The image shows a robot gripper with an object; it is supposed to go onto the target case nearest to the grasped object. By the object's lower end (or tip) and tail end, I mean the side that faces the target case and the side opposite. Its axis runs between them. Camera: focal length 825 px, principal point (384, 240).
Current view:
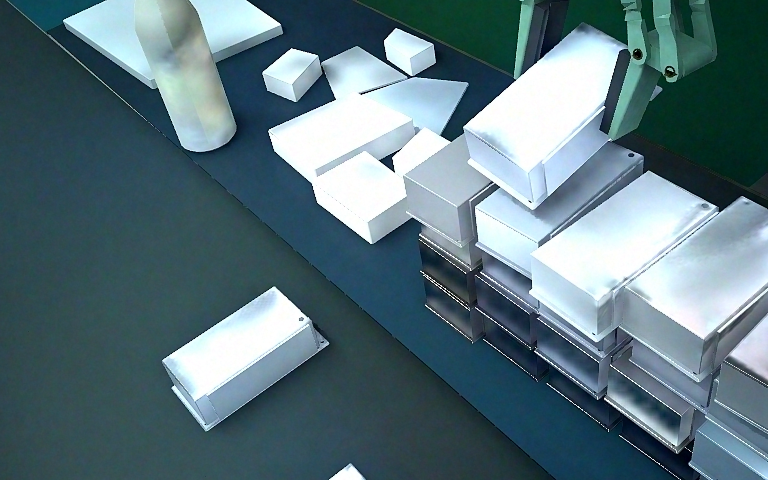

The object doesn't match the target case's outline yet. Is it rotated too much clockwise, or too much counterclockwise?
It's rotated too much clockwise.
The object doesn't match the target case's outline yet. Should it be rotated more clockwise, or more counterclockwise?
It should be rotated more counterclockwise.
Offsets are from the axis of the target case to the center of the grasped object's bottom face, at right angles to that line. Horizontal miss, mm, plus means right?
1.7 mm
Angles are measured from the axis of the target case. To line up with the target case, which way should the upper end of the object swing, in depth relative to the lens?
Away from the lens
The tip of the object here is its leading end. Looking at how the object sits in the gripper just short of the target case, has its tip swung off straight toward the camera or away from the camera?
Its tip has swung 15° away from the camera.
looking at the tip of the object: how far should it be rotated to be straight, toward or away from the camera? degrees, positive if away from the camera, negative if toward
-15°
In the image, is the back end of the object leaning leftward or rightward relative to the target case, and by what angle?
Leftward, 3°
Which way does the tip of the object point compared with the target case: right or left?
Right
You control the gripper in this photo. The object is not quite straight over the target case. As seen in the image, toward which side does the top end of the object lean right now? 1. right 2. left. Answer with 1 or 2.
2
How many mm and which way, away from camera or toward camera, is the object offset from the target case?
7.1 mm away from the camera.
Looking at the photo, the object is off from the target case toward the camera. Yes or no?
No
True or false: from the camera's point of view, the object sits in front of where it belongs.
False
